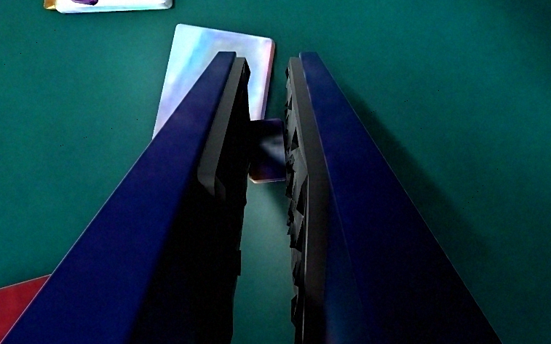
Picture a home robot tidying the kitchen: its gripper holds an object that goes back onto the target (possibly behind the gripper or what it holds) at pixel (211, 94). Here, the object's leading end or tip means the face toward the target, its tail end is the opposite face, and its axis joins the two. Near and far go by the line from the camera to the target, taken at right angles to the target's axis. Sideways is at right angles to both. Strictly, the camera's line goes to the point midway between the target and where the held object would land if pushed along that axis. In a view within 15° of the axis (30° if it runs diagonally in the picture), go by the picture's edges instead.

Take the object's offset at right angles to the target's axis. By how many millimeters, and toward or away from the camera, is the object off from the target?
24.1 mm toward the camera.
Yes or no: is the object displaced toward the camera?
Yes
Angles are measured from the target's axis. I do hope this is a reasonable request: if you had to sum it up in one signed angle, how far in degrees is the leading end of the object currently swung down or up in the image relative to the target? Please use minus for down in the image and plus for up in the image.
-7°
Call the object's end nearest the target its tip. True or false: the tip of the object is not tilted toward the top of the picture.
True
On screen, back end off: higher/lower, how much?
Higher, 7°
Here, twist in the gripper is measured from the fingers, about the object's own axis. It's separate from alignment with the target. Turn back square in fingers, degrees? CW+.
+6°
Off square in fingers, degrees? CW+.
-6°
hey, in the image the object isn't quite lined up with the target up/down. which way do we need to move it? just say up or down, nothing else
up
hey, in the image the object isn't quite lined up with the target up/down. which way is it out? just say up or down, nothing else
down
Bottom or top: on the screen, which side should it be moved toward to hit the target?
top
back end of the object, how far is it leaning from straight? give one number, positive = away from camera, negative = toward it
-8°
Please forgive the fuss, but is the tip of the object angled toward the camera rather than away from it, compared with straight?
No
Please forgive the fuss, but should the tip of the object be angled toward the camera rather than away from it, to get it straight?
Yes
